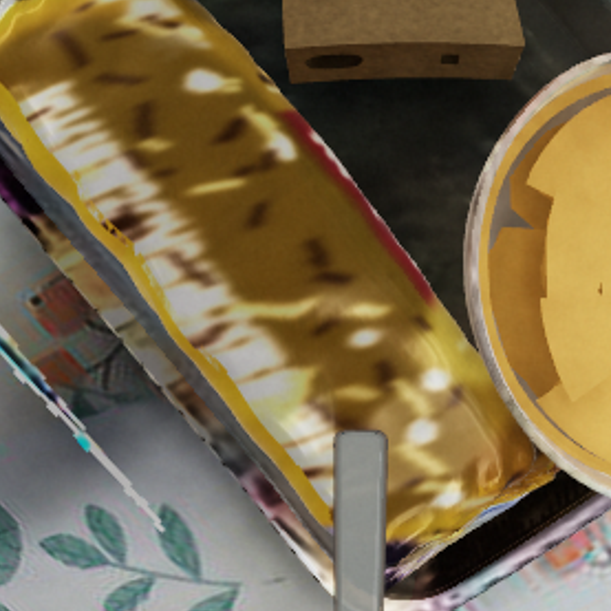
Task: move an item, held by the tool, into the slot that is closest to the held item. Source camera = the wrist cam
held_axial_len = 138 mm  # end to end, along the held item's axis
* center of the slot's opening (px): (334, 61)
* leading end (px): (360, 429)
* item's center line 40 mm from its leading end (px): (359, 609)
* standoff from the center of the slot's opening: 101 mm
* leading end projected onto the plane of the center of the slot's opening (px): (333, 50)
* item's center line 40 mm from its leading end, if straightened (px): (370, 608)
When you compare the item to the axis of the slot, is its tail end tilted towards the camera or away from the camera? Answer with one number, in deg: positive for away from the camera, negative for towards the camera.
-1
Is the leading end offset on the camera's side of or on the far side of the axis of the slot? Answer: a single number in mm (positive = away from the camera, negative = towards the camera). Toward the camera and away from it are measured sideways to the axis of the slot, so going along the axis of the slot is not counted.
-5
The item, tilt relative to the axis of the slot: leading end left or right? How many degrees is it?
right, 4°
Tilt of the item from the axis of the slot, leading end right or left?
right
